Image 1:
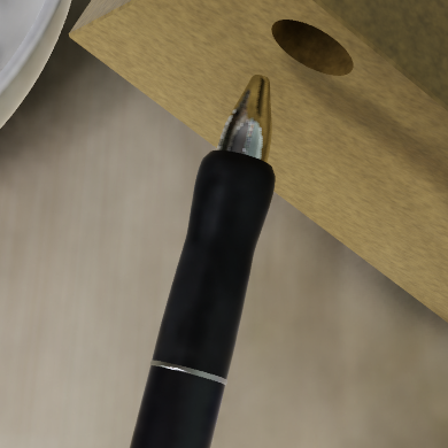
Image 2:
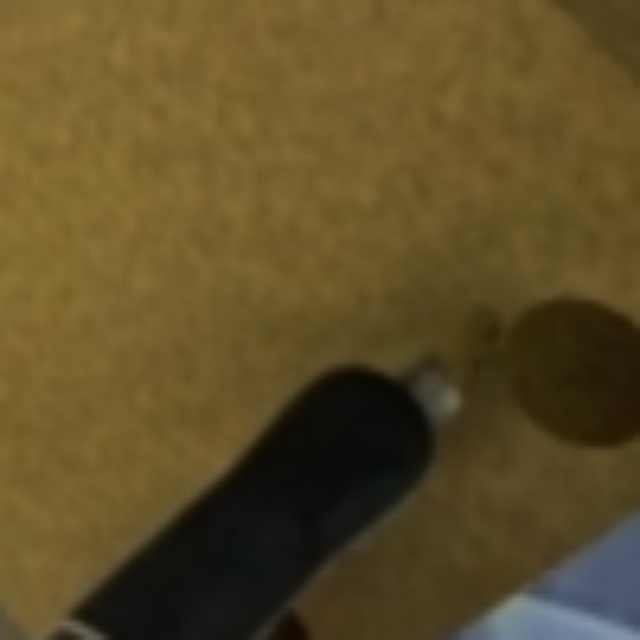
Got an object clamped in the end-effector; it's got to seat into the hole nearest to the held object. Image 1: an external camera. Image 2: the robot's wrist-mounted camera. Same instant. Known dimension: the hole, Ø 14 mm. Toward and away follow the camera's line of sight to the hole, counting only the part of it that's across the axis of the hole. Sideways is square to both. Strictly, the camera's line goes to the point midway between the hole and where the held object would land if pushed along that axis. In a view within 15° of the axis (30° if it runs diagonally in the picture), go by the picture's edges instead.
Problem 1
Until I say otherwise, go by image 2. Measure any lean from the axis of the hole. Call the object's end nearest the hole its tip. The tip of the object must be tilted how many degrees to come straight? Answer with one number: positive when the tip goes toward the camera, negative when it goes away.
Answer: -16°

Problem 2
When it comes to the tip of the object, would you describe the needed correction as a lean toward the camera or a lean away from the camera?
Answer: Away

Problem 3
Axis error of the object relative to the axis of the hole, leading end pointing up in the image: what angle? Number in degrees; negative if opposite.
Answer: 0

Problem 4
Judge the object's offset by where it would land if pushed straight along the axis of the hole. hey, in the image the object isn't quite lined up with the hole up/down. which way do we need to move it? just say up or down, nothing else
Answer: down

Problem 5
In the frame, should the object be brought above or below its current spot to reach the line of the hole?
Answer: Below
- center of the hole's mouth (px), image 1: [311, 48]
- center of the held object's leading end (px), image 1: [261, 77]
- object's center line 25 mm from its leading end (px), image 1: [223, 229]
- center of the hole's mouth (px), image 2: [581, 374]
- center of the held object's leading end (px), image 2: [488, 314]
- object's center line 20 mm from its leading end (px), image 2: [335, 462]
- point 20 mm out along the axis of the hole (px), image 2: [470, 488]
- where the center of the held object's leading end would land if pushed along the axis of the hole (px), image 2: [517, 288]
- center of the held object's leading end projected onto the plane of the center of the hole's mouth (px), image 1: [276, 51]
